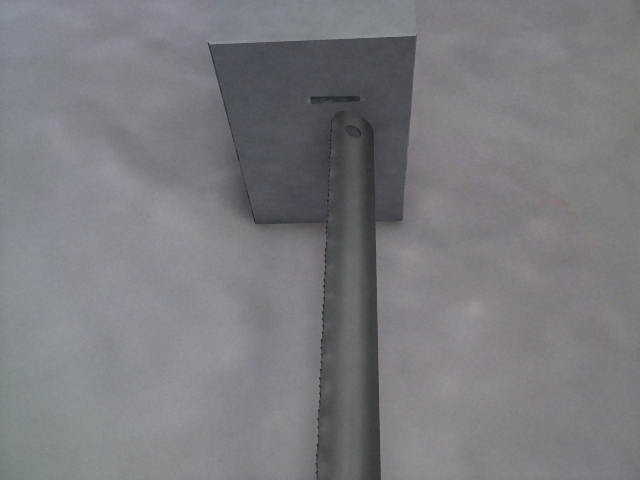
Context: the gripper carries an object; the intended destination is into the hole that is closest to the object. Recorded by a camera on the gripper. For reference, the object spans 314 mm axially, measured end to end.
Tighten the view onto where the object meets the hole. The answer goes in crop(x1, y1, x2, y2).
crop(250, 70, 420, 240)
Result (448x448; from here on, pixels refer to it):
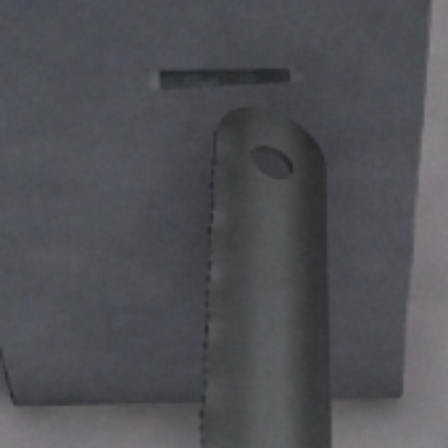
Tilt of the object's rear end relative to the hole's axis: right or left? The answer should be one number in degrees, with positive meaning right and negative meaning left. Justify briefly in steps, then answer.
Leading end at x=270, y=113
20 mm back along its center line: x=269, y=274
If it were straight, that would be at x=273, y=291
The difference has a component of 4.6 px left
At about 12.37 px/mm, that's 4.6 / 12.37 = 0.4 mm
Its rear end leans asin(0.4 / 20) = 1° that way, so its leading end points right
=> -1
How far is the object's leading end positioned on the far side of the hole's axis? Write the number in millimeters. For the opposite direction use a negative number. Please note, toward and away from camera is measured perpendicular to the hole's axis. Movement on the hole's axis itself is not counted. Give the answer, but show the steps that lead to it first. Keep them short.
Leading end at x=270, y=113, hole at x=224, y=79
Gap along the axis ≈ 2.5 mm
Pushed straight in, it lands at x=270, y=93
Its miss has a component of 14.5 px away from the camera
Scale that way ≈ 8.26 px/mm
Offset = 14.5 / 8.26 = 1.8 mm
=> 1.8
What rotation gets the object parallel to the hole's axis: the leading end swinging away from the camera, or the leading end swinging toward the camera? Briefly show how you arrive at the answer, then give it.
Leading end at x=270, y=113
20 mm back along its center line: x=269, y=274
If it were straight, that would be at x=273, y=291
The difference has a component of 16.4 px toward the camera
At about 7.82 px/mm, that's 16.4 / 7.82 = 2.1 mm
Its rear end leans asin(2.1 / 20) = 6° that way, so its leading end points away from the camera
=> Toward
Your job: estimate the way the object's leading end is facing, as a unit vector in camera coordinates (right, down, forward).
[0.04, -0.77, 0.63]
